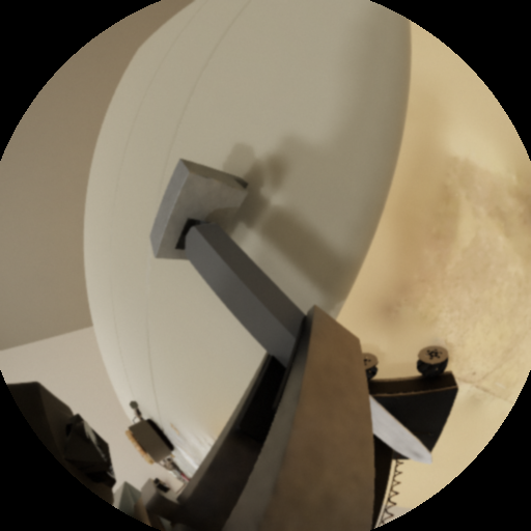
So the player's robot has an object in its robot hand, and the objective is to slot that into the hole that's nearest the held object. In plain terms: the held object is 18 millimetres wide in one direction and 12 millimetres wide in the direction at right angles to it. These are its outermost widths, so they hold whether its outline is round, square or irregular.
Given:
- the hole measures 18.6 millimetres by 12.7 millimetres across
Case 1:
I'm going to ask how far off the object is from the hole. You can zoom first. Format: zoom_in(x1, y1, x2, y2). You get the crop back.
zoom_in(100, 180, 320, 400)
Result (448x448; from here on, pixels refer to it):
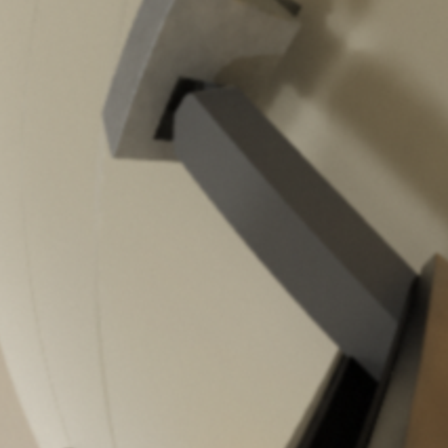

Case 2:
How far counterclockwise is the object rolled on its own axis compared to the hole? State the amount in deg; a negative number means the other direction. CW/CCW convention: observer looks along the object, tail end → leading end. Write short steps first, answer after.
Across its leading end, its midline runs from (174, 115) to (216, 106)
Matched to the hole, that would run from (175, 110) to (214, 109)
So it's rolled about 11° counterclockwise
=> +11

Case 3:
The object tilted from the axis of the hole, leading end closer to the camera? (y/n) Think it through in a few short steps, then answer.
If it were straight, the object would be seen about 42° from end-on
It's seen about 52° from end-on
Its tail end leans 52 - 42 = 10° farther from the camera, so its leading end points closer to the camera
=> yes

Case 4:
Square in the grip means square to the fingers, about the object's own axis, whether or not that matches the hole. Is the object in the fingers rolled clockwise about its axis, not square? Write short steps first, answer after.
Across its leading end, its midline runs from (174, 115) to (216, 106)
Square in the fingers, that would run from (175, 111) to (214, 109)
So it's rolled about 11° counterclockwise
=> no

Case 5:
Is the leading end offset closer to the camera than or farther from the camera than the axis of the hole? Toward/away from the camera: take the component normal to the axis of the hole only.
closer

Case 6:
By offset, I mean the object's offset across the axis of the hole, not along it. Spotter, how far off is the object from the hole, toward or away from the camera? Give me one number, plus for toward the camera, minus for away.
+3.3 mm

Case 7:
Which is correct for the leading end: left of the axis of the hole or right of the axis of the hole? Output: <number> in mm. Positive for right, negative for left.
+2.0

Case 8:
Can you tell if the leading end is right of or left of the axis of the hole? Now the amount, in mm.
right, 2.0 mm

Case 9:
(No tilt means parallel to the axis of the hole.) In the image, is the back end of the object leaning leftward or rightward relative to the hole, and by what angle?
Rightward, 10°

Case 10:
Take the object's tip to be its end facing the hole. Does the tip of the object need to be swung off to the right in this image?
Yes.
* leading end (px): (195, 110)
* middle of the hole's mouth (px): (187, 112)
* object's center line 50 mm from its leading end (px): (342, 275)
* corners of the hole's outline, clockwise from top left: (179, 76), (224, 85), (195, 143), (152, 139)
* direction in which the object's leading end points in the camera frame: [-0.68, -0.67, 0.30]
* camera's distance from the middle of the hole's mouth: 10.1 cm
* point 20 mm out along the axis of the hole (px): (215, 168)
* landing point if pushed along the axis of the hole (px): (190, 99)
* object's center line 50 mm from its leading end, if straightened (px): (299, 294)
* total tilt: 14°
